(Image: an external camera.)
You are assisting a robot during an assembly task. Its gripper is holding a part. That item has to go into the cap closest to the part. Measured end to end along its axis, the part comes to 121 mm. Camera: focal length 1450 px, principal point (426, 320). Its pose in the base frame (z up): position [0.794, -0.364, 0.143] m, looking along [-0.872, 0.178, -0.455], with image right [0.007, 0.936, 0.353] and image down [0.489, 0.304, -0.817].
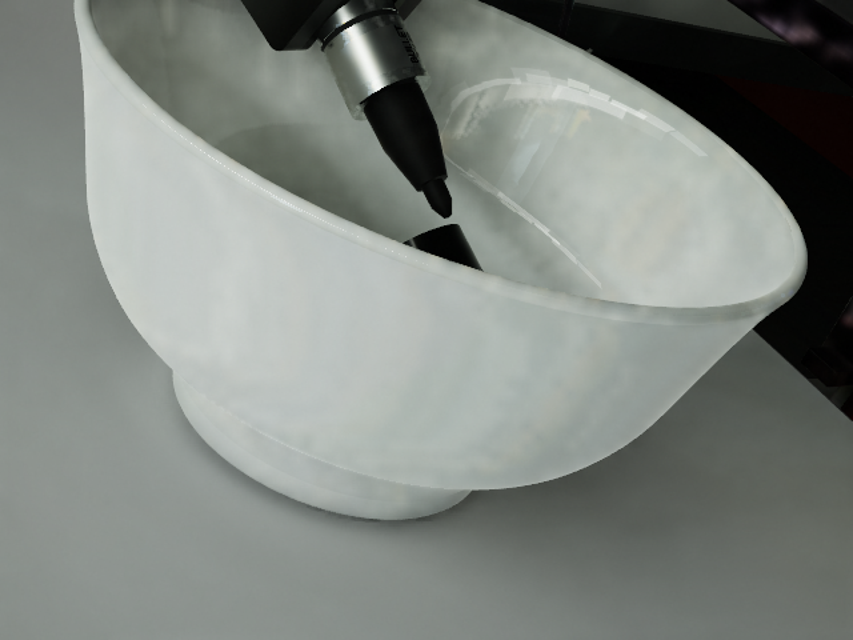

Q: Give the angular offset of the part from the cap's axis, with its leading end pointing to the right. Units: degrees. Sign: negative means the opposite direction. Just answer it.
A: 0.3
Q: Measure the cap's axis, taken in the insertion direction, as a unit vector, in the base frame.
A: [0.57, 0.64, -0.52]
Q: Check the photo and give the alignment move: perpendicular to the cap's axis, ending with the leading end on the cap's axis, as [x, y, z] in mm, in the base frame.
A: [-0.4, -4.1, -5.5]
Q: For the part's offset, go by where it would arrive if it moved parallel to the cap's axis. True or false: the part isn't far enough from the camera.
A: True
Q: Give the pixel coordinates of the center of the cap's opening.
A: (419, 244)
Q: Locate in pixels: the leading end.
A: (448, 217)
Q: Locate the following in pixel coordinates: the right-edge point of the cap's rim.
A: (454, 228)
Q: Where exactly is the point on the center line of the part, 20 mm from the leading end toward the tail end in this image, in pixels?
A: (400, 117)
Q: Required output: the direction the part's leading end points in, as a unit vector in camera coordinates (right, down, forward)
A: [0.42, 0.89, -0.16]
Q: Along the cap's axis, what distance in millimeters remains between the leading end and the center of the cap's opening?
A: 1.7 mm
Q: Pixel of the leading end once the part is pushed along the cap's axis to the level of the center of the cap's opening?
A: (452, 226)
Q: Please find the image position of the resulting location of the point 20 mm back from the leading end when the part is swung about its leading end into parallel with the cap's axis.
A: (400, 117)
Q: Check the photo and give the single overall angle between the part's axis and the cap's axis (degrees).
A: 0.3
